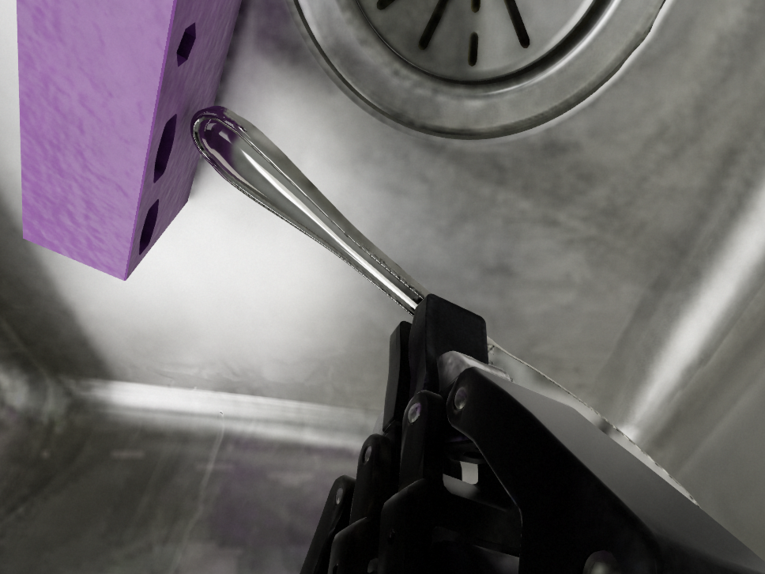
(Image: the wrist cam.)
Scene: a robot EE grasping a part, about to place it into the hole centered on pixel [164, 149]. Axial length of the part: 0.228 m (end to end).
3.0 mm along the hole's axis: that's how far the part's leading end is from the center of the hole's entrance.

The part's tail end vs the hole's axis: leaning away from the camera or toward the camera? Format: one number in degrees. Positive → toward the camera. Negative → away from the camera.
14
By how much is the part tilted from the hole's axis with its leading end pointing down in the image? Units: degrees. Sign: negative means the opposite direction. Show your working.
Leading end at (196, 118)
50 mm back along its center line: (322, 221)
If it were straight, that would be at (341, 194)
The difference has a component of 32.7 px down in the image
At about 3.05 px/mm, that's 32.7 / 3.05 = 10.7 mm
Its tail end leans asin(10.7 / 50) = 12° that way, so its leading end points up in the image
Answer: -12
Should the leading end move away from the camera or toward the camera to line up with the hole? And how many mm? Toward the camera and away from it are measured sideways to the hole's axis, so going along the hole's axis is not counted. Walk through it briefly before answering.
Leading end at (196, 118), hole at (164, 149)
Gap along the axis ≈ 3.0 mm
Pushed straight in, it lands at (187, 113)
Its miss has a component of 6.3 px away from the camera
Scale that way ≈ 0.91 px/mm
Offset = 6.3 / 0.91 = 6.9 mm
Answer: 6.9 mm toward
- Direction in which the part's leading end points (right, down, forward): [-0.77, -0.63, -0.07]
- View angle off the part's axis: 64 deg
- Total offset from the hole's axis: 14.7 mm
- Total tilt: 18 deg
